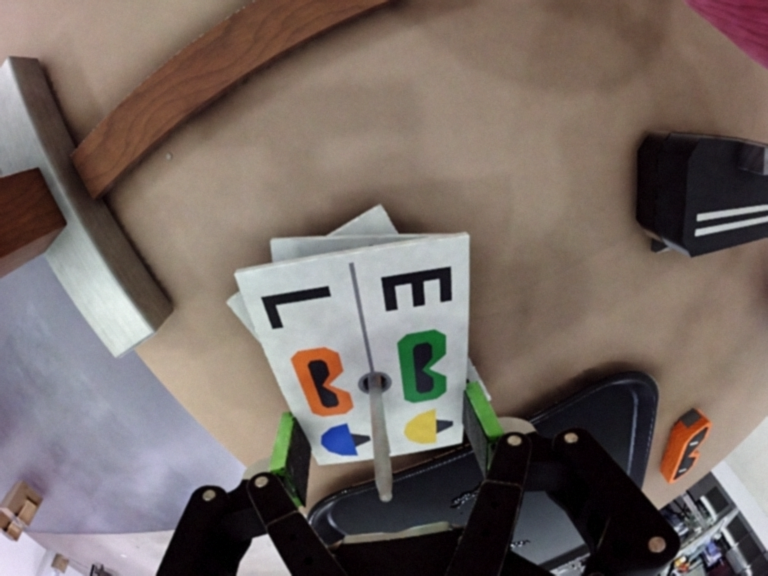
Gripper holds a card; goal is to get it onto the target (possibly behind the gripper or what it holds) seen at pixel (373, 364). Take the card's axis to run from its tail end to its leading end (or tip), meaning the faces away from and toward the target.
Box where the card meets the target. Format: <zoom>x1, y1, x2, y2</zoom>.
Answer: <zoom>190, 90, 610, 510</zoom>
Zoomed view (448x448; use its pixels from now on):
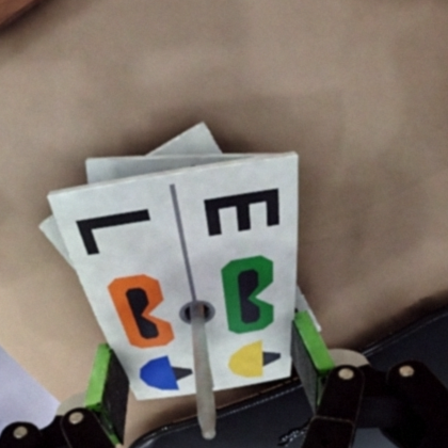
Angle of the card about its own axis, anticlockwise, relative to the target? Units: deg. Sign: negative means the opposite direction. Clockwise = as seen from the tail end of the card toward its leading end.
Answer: 8
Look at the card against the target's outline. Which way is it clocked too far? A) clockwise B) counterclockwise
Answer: B
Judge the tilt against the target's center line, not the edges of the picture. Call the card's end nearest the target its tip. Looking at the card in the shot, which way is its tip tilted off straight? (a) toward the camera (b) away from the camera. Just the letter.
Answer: a
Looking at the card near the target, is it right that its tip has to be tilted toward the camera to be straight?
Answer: No
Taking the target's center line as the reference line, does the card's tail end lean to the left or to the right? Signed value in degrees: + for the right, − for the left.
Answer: 1
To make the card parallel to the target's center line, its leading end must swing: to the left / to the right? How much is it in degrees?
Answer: Right, 1 degree
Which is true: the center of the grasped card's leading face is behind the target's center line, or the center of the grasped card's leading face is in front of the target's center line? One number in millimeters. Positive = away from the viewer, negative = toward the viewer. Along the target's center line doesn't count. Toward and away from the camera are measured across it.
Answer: -2.9
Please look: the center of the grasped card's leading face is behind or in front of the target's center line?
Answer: In front
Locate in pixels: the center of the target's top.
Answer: (195, 293)
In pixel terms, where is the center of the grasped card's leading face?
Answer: (196, 306)
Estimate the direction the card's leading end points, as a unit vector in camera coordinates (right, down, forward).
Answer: [-0.11, -0.52, 0.85]
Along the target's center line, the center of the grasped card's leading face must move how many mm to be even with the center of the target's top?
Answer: 12.2 mm
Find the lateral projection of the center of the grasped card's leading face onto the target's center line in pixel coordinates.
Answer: (197, 312)
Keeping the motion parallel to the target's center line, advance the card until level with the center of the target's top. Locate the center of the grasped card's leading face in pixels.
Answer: (194, 287)
